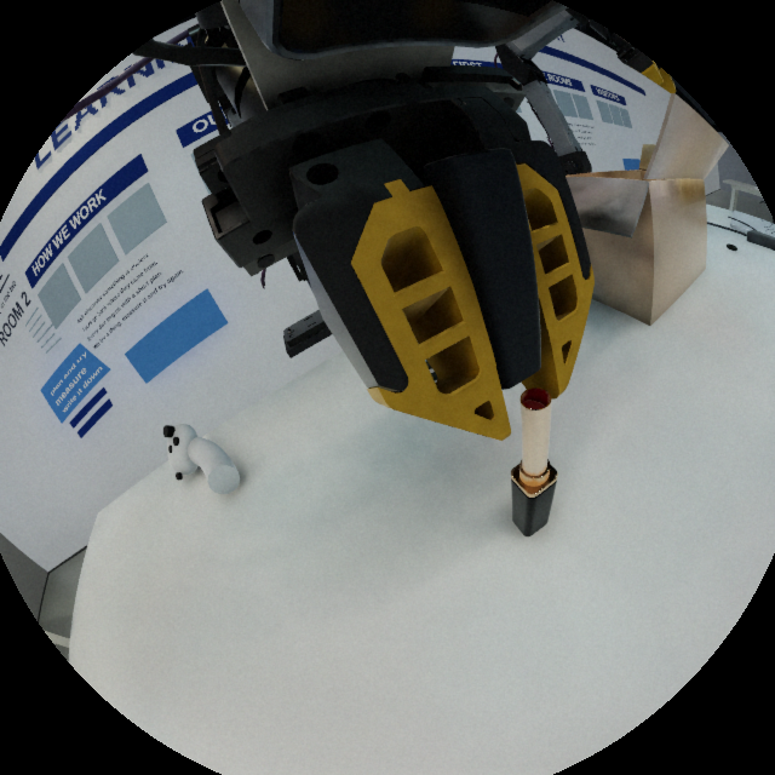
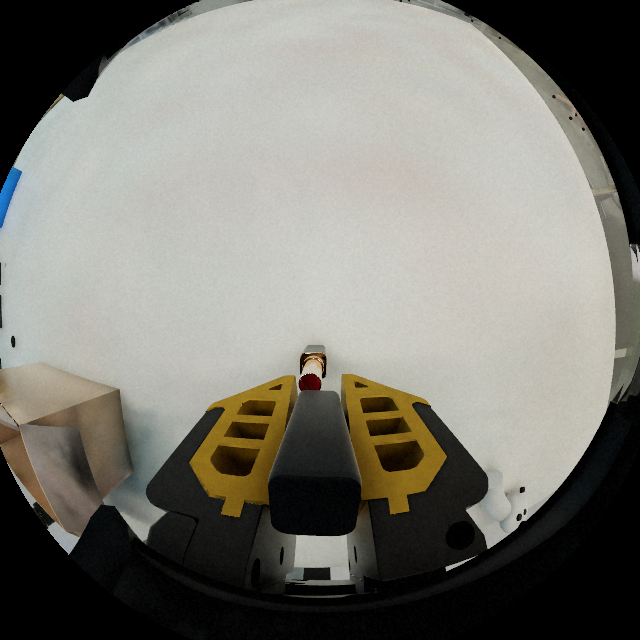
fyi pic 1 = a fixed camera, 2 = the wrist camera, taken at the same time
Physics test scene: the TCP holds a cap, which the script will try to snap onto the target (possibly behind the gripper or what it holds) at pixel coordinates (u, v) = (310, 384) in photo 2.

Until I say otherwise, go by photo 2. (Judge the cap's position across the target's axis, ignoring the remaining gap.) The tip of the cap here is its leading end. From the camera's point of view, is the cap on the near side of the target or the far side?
The far side.
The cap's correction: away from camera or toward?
Toward the camera.
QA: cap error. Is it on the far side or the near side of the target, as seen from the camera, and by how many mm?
Far side, 7 mm
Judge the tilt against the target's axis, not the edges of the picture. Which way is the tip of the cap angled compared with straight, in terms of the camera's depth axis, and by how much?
Away from the camera, 2°
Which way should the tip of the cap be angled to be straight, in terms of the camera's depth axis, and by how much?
Toward the camera, 2°
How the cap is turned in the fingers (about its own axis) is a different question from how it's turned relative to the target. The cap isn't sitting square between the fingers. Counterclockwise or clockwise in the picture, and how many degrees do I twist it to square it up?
Counterclockwise, 3°
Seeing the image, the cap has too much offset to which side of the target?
The right
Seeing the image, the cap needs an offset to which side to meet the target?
The left
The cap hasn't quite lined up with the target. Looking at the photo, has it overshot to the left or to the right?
It has overshot to the right.
